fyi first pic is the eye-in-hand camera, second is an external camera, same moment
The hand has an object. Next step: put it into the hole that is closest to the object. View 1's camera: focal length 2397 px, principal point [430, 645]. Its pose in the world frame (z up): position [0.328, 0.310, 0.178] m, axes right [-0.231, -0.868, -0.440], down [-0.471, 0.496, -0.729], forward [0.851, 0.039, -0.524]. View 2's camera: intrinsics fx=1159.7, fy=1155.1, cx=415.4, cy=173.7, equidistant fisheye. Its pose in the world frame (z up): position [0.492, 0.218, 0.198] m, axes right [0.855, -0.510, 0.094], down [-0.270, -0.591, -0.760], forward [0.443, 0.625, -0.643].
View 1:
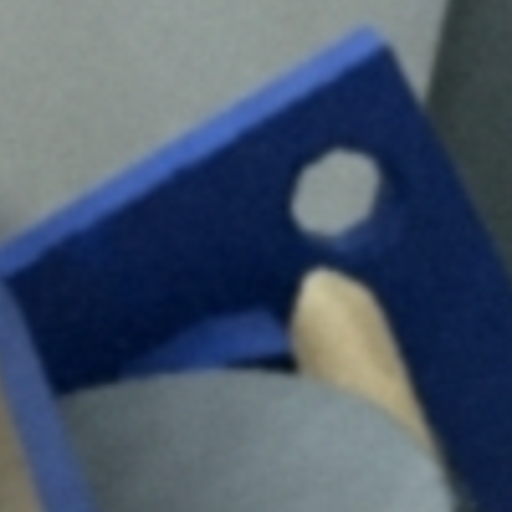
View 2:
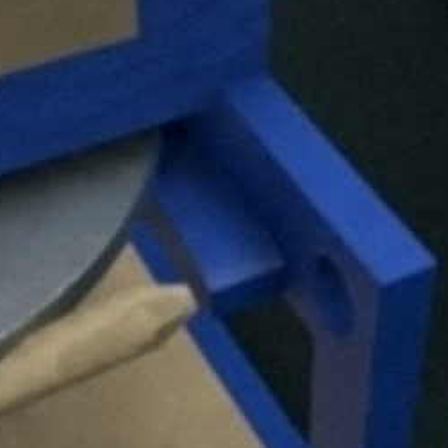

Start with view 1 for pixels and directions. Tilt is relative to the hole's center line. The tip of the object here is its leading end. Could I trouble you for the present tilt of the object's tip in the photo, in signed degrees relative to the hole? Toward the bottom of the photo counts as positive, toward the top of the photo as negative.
-17°
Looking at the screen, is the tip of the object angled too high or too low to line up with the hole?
Too high
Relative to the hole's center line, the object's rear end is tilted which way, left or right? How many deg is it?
1 degree left
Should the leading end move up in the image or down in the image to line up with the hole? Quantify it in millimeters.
1.9 mm up
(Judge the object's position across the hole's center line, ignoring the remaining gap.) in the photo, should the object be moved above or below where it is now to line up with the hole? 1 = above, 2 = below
1
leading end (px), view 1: [321, 284]
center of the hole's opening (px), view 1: [345, 204]
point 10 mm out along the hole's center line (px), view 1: [372, 237]
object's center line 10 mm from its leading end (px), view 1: [346, 353]
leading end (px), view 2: [192, 297]
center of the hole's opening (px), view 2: [329, 293]
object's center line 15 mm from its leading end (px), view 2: [82, 345]
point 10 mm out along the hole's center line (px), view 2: [259, 321]
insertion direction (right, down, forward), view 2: [0.83, -0.31, 0.46]
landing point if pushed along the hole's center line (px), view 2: [304, 254]
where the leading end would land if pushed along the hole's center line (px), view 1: [281, 229]
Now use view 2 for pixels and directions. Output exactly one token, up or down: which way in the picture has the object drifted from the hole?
up
